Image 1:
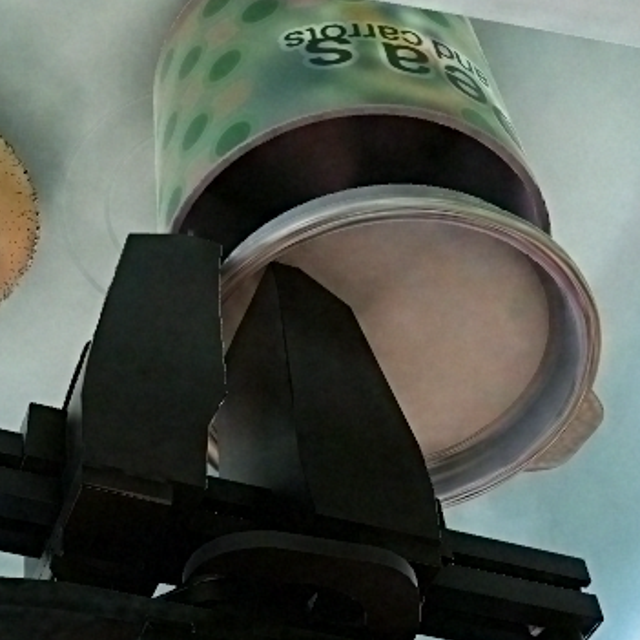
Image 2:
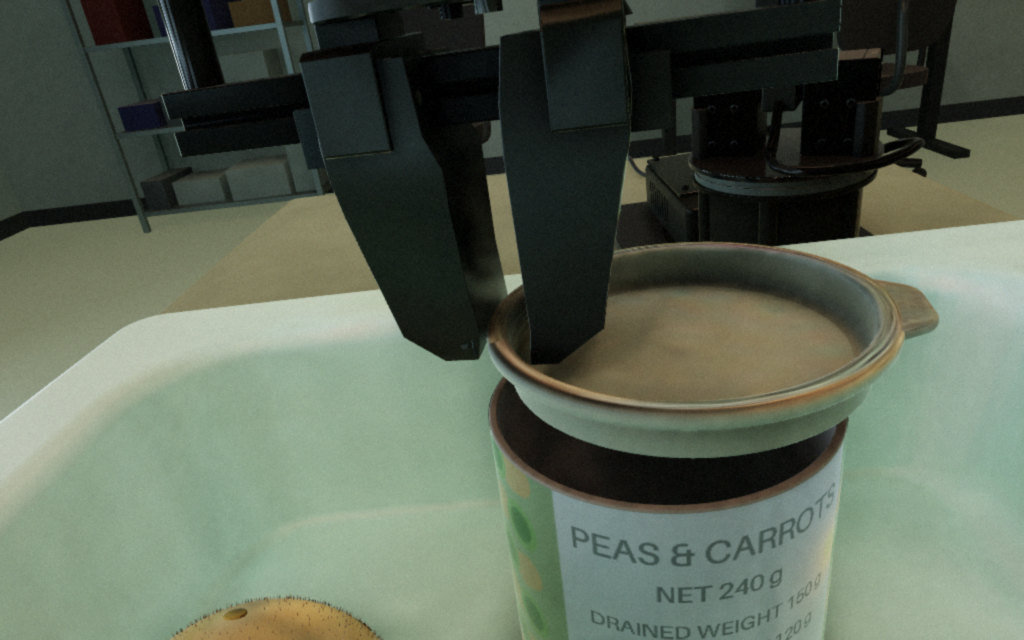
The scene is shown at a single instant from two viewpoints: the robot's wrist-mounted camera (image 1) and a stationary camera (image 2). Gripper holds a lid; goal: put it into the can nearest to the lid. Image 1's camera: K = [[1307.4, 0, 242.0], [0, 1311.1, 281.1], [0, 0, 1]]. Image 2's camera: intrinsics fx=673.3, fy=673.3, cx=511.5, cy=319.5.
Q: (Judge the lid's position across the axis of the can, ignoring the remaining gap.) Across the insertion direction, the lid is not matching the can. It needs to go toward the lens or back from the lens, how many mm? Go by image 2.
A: Back from the lens, 3.5 mm.

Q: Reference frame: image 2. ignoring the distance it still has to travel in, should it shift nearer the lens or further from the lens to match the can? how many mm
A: further from the lens, 3.5 mm

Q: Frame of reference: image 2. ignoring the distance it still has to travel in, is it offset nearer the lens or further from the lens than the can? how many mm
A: nearer the lens, 3.5 mm

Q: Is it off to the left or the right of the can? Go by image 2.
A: right
